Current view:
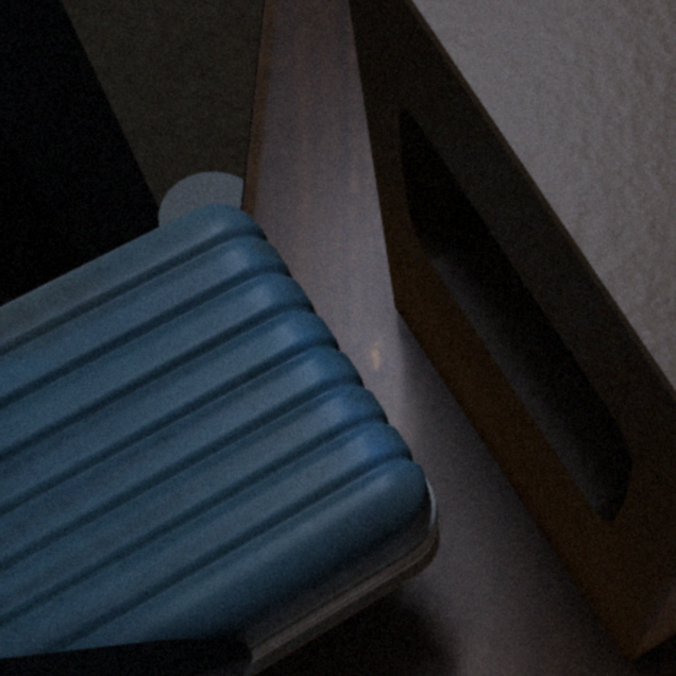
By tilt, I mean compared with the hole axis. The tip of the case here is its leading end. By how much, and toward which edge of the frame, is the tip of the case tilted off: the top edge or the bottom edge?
2° toward the top edge
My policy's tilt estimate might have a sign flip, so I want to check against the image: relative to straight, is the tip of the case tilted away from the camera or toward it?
The tip is tilted toward the camera.
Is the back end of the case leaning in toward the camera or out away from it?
away
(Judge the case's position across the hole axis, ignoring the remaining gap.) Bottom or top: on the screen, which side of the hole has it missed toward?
top
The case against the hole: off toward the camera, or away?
away
